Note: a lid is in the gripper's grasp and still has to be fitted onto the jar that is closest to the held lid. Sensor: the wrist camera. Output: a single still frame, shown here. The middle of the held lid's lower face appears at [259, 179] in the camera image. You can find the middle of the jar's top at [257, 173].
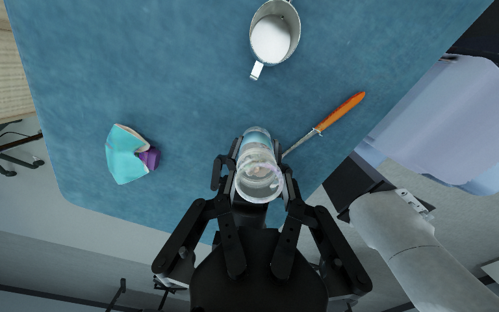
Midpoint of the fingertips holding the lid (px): [259, 179]
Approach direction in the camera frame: [0.04, -0.51, 0.86]
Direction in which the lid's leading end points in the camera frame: [0.05, -0.39, 0.92]
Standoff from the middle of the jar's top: 14.3 mm
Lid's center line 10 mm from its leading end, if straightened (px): [259, 184]
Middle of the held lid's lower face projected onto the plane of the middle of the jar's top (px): [258, 171]
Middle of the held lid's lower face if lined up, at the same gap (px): [257, 180]
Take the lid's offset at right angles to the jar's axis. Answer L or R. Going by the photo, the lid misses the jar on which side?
R
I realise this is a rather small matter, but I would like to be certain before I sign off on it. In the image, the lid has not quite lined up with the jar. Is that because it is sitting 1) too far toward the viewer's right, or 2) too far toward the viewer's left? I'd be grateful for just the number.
1
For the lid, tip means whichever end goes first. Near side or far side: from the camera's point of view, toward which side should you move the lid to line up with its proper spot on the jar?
Far side
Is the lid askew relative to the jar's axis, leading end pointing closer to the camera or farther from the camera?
Farther
